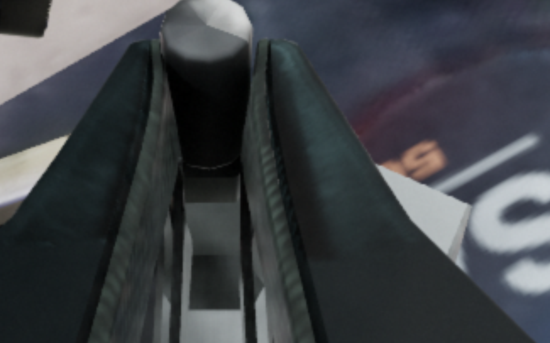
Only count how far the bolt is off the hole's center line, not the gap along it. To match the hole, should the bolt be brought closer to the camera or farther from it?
Closer
